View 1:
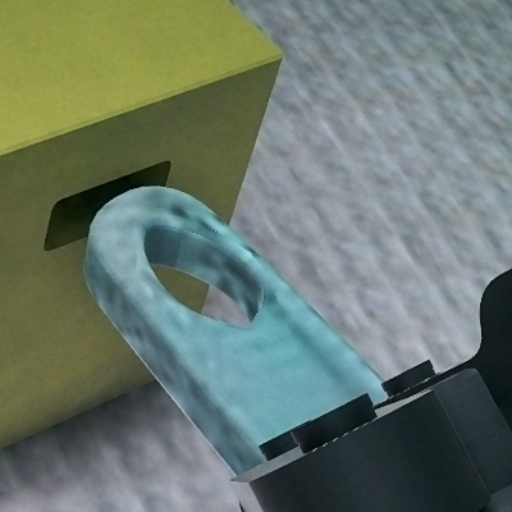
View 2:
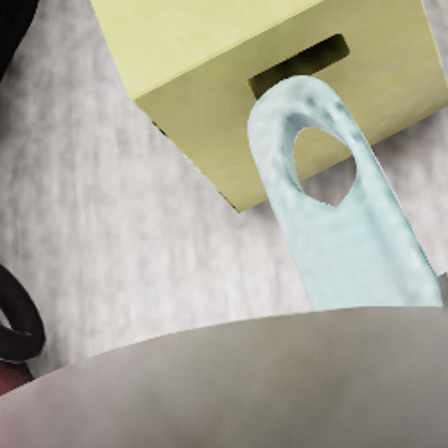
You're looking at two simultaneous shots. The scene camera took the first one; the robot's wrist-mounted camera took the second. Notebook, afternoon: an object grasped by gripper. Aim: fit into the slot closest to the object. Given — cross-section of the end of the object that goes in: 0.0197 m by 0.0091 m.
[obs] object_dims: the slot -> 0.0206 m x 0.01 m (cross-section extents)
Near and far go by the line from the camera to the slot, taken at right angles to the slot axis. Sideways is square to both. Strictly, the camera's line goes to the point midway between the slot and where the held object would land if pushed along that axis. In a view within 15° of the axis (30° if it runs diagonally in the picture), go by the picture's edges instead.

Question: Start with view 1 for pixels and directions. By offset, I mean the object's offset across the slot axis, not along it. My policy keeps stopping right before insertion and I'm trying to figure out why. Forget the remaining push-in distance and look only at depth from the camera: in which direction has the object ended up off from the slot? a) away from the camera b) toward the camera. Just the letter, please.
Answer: b

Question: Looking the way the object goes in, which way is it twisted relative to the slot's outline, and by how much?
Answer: Counterclockwise, 3°
